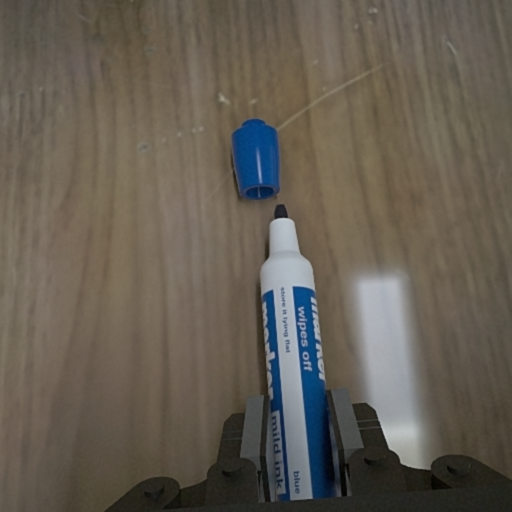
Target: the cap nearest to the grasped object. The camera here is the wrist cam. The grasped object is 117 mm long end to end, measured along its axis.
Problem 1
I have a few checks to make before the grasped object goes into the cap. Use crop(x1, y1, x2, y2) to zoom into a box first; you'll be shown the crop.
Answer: crop(200, 130, 370, 300)
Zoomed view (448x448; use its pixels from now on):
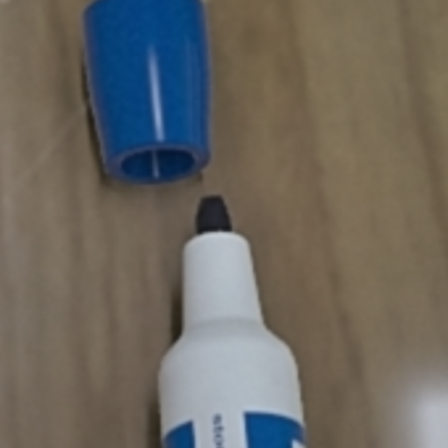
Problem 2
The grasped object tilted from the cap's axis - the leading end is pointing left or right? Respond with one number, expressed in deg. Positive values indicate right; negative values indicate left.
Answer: 1
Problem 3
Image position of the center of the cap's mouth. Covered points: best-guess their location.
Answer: (157, 164)
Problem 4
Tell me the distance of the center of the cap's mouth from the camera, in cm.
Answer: 23.1 cm
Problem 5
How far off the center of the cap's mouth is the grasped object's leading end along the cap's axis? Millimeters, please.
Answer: 7.0 mm
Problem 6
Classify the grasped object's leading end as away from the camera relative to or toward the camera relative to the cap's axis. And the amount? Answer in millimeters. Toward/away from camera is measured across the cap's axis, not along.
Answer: toward, 5.3 mm
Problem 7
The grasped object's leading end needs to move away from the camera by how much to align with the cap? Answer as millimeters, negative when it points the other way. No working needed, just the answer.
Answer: 5.3
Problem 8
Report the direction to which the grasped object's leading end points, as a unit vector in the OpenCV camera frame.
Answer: [-0.06, -0.91, 0.41]
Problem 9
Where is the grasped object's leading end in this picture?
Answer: (206, 192)
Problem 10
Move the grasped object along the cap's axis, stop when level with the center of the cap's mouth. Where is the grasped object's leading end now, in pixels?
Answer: (201, 145)
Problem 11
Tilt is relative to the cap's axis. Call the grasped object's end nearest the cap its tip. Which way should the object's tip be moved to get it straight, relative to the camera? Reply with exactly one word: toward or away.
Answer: toward
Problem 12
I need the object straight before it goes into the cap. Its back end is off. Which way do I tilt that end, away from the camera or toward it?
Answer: Away from the camera.
